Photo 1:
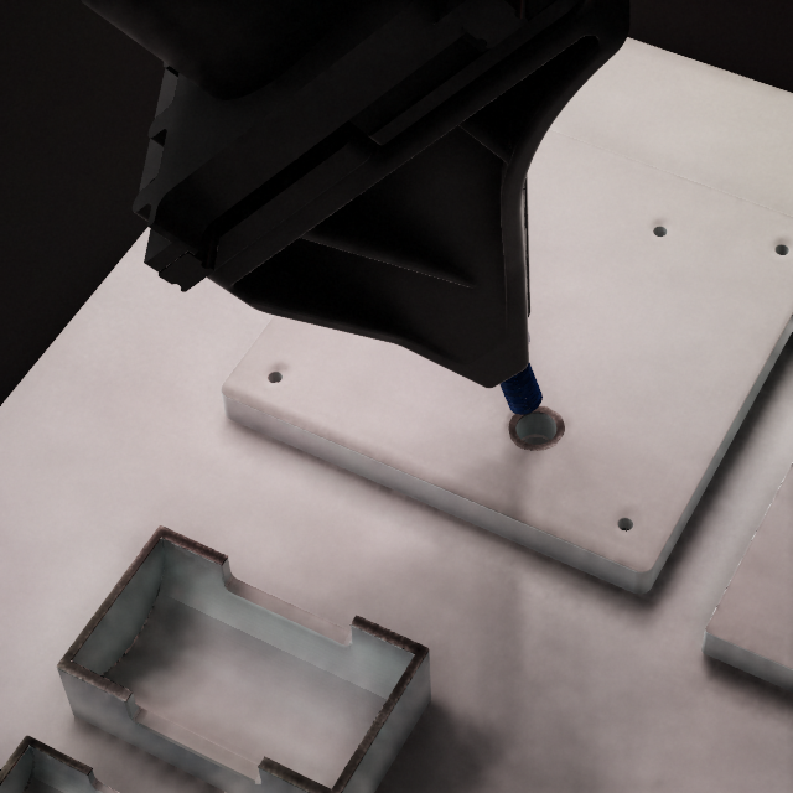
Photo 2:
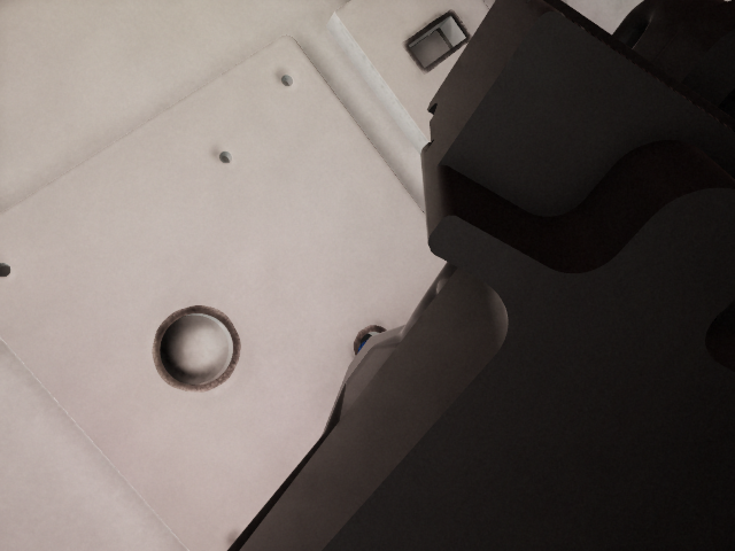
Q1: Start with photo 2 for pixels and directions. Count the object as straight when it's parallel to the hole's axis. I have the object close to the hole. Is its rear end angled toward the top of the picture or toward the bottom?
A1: Bottom
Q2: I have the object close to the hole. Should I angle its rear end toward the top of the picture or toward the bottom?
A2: Top
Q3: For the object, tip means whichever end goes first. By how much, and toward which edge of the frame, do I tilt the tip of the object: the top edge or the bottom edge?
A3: 12.6° toward the bottom edge
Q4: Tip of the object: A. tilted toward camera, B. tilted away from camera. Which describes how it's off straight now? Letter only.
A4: B
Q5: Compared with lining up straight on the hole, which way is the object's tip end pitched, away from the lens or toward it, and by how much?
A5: Away from the lens, 9.3°
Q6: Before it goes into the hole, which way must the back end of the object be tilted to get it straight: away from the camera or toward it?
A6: The back end must be tilted 9.3° away from the camera.
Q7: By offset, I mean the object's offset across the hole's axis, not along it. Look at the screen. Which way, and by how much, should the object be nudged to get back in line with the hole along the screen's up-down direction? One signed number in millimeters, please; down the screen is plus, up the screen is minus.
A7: -1.1 mm
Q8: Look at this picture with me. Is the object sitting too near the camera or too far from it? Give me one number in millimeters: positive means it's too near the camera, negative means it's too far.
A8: +3.5 mm
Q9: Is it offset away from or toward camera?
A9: Toward
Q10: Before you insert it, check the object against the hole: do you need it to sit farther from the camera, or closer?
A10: Farther
